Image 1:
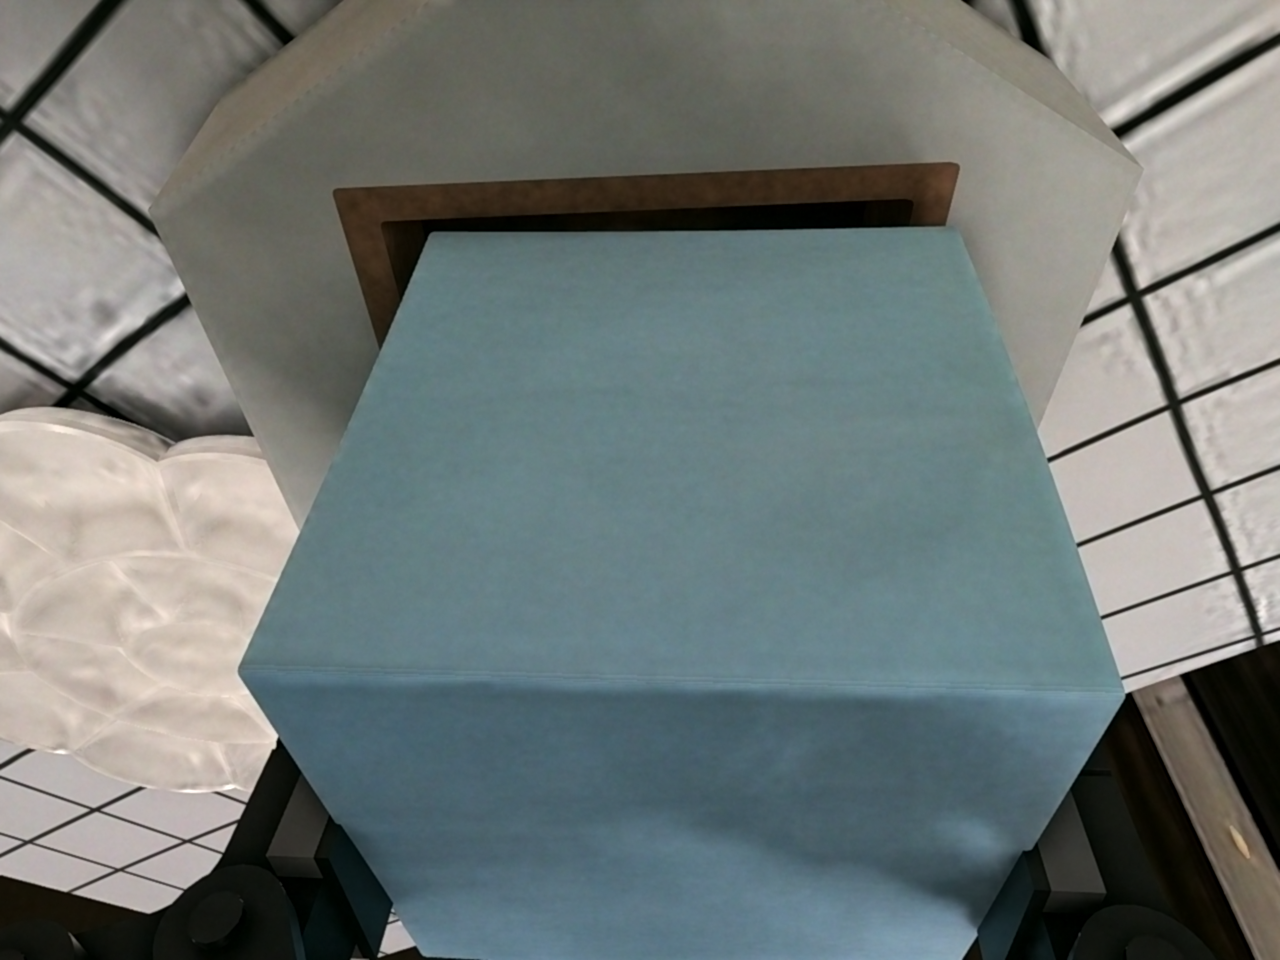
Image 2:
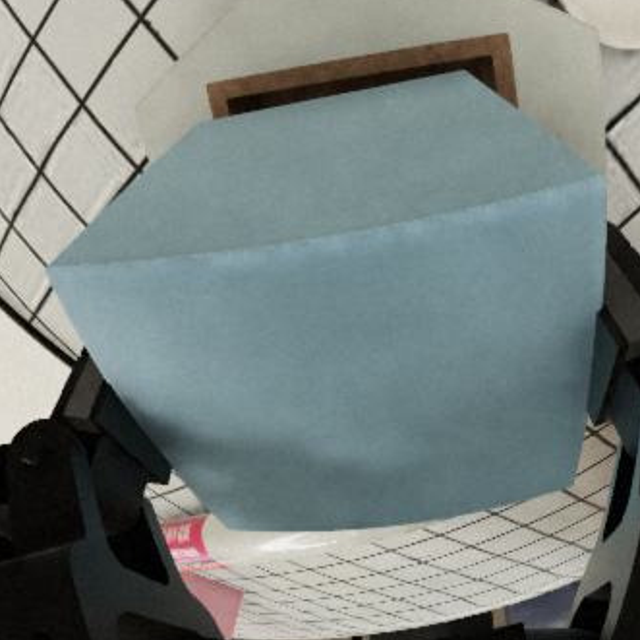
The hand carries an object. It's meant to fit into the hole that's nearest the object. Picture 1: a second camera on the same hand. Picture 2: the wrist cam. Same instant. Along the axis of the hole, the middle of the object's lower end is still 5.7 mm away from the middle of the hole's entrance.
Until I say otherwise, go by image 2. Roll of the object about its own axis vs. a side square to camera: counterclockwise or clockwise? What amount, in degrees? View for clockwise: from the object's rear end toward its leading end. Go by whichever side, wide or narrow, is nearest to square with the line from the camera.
counterclockwise, 10°
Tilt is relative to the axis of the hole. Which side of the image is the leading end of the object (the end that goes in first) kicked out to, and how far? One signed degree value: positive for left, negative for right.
6°
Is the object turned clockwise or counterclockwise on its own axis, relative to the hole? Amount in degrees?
counterclockwise, 1°
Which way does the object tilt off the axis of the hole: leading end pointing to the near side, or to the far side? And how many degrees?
0°
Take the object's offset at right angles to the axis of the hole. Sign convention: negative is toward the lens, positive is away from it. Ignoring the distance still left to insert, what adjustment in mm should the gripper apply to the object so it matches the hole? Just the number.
-3
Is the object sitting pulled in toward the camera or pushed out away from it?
Pushed out away from the camera, 3 mm.
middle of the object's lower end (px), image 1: [689, 423]
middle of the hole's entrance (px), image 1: [651, 406]
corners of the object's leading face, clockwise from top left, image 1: [430, 226], [959, 224], [880, 568], [505, 558]
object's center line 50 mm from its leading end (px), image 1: [678, 689]
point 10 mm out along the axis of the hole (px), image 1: [654, 448]
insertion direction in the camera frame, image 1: [-0.03, -0.73, 0.68]
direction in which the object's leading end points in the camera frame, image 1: [0.07, -0.71, 0.71]
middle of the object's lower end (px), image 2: [355, 219]
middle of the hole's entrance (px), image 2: [377, 204]
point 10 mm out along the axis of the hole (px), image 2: [375, 220]
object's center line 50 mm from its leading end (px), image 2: [359, 345]
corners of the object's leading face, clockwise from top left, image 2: [197, 121], [466, 68], [491, 292], [268, 331]
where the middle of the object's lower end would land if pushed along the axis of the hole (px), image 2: [357, 210]
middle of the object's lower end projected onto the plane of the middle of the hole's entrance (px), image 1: [687, 400]
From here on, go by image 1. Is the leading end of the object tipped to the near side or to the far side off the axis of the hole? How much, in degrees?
far side, 2°
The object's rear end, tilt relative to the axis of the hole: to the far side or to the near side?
near side
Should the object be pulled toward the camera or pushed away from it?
pushed
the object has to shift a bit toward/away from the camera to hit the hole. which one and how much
away, 1 mm
